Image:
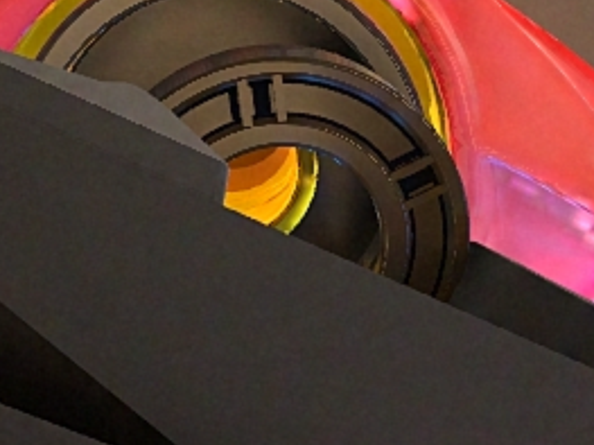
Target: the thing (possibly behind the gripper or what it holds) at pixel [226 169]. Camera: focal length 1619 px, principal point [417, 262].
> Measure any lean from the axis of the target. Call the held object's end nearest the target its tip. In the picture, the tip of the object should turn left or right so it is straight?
right
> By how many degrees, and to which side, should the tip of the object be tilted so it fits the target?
6° to the right
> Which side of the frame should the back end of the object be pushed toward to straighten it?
Left
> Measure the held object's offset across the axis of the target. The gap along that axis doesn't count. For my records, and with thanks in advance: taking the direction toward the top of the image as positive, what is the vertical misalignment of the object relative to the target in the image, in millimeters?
-3.8 mm
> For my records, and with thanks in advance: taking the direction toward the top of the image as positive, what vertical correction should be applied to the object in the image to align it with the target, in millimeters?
+3.8 mm
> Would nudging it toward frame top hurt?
No
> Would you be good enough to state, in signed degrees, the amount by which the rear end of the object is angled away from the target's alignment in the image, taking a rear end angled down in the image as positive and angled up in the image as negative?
+4°
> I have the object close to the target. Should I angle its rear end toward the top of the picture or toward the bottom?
Top
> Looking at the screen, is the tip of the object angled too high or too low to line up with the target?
Too high
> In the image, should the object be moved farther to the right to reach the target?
No
